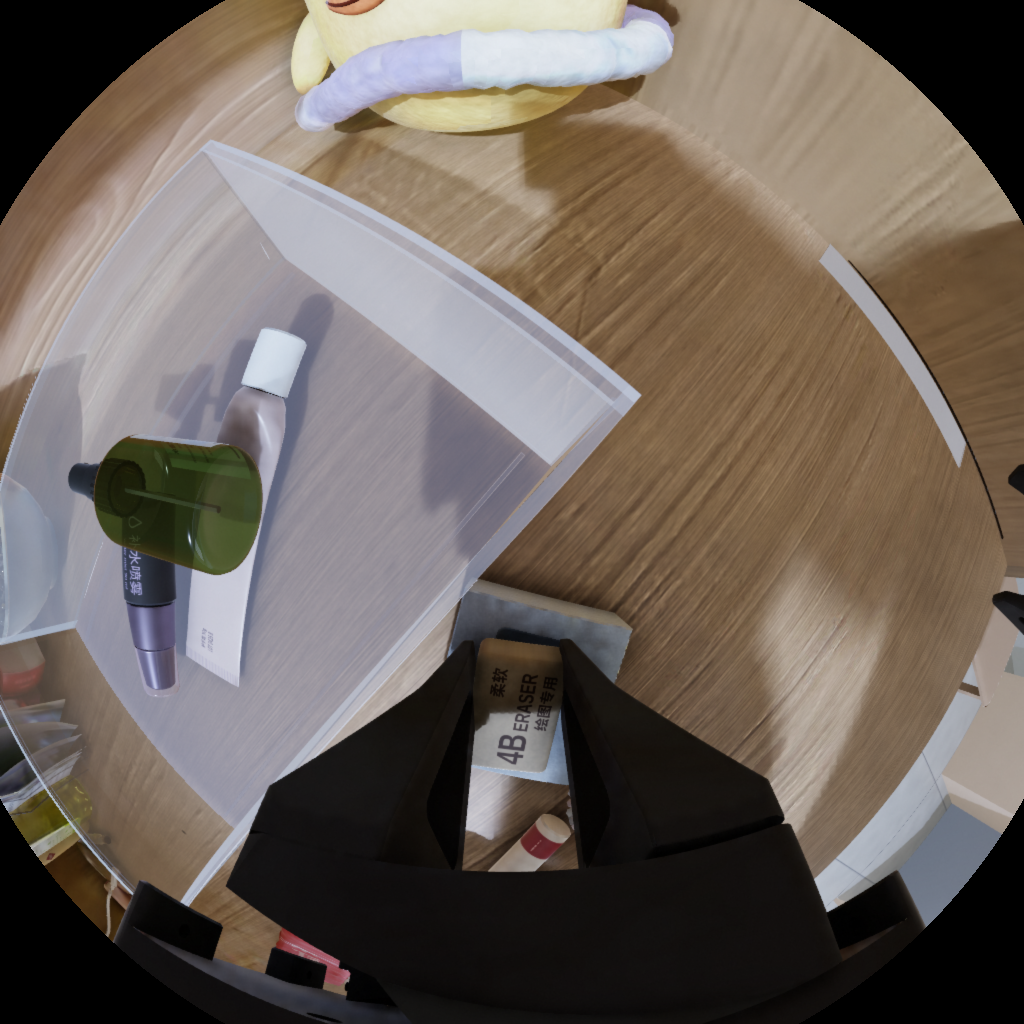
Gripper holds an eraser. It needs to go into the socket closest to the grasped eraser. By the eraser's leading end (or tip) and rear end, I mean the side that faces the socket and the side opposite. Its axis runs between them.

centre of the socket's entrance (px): (523, 693)
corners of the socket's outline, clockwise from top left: (499, 625), (581, 645), (545, 752), (468, 735)
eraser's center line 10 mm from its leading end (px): (513, 713)
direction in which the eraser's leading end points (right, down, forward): [0.01, -0.05, 1.00]
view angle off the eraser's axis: 29 degrees
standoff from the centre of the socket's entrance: 2.7 mm
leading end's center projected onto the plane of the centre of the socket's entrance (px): (514, 694)
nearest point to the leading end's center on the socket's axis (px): (523, 697)
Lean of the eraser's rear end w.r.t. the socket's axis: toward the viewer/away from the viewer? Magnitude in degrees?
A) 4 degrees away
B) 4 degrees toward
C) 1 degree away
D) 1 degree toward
A
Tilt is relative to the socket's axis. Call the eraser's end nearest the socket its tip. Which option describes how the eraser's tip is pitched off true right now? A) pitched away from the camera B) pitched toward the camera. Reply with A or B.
B
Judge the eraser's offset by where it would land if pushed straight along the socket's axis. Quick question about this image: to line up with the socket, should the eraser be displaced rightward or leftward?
It should be displaced rightward.
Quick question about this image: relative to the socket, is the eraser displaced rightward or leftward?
It's displaced leftward.
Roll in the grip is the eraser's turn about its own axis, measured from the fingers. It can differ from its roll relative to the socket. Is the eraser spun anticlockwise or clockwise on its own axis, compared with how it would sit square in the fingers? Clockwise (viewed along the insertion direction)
clockwise
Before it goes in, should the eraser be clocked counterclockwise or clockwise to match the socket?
clockwise
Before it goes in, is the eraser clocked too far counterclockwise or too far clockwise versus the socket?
counterclockwise
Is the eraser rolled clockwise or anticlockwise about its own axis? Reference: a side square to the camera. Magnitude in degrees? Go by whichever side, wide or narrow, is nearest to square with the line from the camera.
8 degrees clockwise
